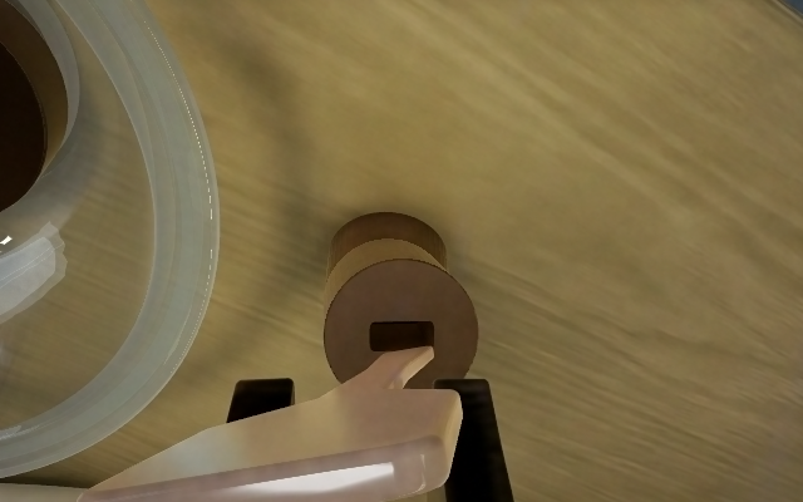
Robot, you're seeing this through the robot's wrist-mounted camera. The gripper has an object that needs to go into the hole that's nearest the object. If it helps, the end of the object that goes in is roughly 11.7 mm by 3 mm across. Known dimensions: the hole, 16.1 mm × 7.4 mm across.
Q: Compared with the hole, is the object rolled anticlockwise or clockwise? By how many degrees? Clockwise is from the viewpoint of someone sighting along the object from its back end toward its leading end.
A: Anticlockwise, 9.5°
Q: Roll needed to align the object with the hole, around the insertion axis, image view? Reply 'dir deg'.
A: cw 9.5
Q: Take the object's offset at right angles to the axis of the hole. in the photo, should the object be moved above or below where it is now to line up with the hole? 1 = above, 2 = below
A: 1
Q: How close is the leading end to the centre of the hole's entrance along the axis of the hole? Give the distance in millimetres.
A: Can't tell exactly from nearly end-on: probably 13 to 35 mm. A side view would settle it.
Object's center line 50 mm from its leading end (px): [390, 371]
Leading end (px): [408, 355]
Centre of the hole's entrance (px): [401, 336]
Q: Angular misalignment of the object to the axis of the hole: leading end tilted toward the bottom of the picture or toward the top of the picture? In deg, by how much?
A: Down, 10.8°
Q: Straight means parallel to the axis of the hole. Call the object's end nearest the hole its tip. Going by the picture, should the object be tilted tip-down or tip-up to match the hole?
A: tip-up
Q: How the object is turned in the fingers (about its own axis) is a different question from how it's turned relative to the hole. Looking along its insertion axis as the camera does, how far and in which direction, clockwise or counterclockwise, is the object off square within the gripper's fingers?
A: It's 9.9° counterclockwise off square in the fingers.
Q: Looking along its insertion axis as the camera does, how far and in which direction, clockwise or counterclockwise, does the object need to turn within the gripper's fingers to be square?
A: It needs to turn 9.9° clockwise in the fingers.
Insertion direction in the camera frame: [-0.09, -0.12, 0.99]
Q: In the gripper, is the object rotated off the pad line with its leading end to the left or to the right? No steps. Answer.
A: Right
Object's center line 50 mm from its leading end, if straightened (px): [438, 426]
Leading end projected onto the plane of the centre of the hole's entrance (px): [401, 339]
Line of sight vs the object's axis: 4.6°
